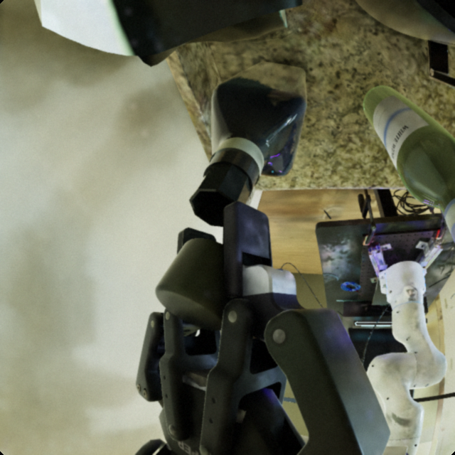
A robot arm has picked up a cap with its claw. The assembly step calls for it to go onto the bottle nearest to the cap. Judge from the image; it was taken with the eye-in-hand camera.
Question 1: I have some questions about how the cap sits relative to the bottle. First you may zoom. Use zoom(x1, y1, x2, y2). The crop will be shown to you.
zoom(140, 150, 340, 350)
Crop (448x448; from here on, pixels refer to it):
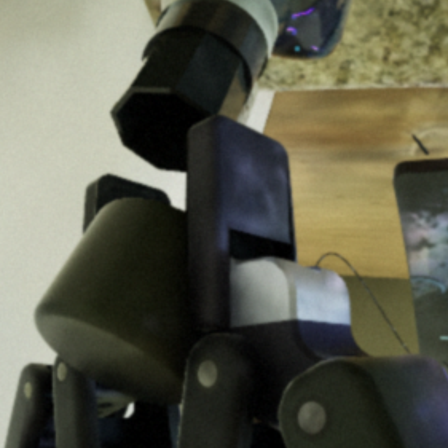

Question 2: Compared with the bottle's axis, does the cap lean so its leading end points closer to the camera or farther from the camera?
Farther

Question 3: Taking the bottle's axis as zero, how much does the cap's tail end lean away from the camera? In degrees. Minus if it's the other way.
-3
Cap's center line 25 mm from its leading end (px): (111, 360)
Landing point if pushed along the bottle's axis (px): (202, 169)
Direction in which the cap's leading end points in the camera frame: [0.36, -0.65, 0.67]
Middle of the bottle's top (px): (165, 132)
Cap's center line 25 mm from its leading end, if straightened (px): (120, 368)

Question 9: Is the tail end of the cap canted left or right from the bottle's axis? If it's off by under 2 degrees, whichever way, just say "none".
Left

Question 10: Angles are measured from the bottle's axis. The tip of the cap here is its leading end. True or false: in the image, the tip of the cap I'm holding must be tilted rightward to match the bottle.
False

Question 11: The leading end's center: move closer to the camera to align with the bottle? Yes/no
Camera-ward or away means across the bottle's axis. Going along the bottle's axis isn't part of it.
Yes
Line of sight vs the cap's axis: 58 degrees
